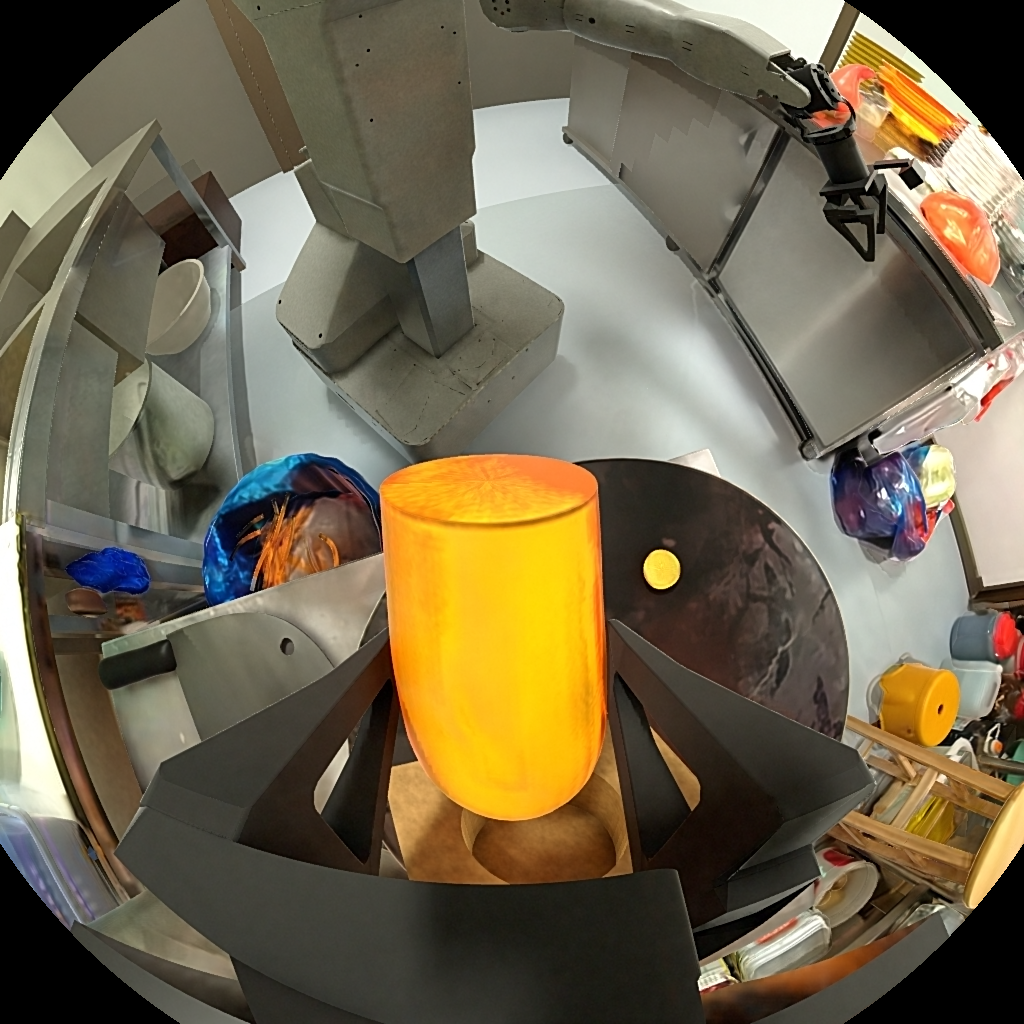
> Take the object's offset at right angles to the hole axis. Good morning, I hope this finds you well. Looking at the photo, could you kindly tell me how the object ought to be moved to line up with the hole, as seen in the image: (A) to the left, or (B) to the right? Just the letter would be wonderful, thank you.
B
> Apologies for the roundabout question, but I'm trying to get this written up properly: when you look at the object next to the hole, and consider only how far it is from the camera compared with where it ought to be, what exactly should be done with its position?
Move it closer to the camera
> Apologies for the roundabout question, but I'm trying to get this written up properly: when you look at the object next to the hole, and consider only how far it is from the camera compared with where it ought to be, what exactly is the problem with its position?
It's too far from the camera
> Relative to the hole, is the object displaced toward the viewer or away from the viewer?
Away from the viewer
